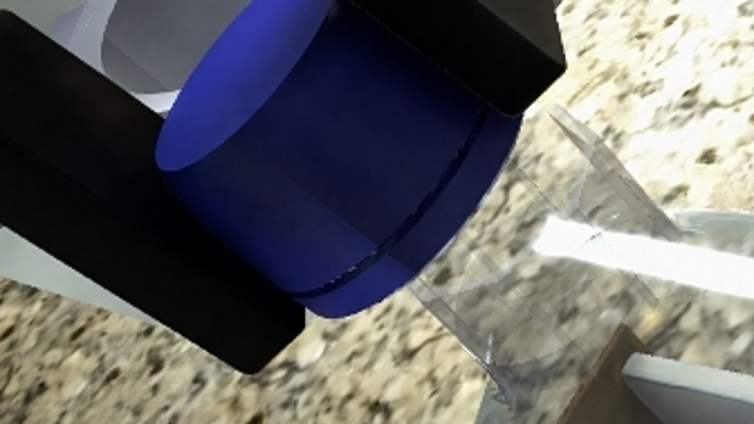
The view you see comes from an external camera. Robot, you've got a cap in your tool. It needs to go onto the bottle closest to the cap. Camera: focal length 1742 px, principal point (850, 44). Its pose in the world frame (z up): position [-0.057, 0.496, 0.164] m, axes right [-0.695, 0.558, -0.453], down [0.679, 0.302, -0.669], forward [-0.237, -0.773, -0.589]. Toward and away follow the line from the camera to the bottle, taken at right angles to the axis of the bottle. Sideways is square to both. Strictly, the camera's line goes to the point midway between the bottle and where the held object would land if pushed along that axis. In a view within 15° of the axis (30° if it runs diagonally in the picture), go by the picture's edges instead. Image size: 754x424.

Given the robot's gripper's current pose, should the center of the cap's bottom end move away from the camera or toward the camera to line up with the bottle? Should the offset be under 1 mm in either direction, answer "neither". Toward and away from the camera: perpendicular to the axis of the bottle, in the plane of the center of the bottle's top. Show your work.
Leading end at (421, 184), bottle at (490, 197)
Gap along the axis ≈ 7.6 mm
Pushed straight on, it lands at (466, 231)
Its miss has a component of 8.3 px toward the camera
Scale that way ≈ 5.29 px/mm
Offset = 8.3 / 5.29 = 1.6 mm
So: Away
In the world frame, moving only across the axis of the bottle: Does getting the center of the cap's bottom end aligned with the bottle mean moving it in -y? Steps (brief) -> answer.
Move right ≈ 4.1 mm, along [-1.00, 0.03, 0.00]
Move away from the camera ≈ 1.6 mm, along [-0.03, -1.00, 0.00]
y: 4.1 × 0.03 + 1.6 × -1.0 = -1.5 mm
So: Yes
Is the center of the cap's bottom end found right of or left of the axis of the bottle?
Left
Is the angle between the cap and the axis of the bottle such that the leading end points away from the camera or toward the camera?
Toward
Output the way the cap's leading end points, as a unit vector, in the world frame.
[-0.15, 0.14, -0.98]
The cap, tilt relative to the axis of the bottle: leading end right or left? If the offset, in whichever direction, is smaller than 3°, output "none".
Right
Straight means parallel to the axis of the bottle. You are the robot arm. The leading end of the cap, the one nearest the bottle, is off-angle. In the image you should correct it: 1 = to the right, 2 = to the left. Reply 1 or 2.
2
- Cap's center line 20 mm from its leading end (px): (261, 67)
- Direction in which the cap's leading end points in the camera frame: [0.63, 0.59, 0.51]
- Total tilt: 12°
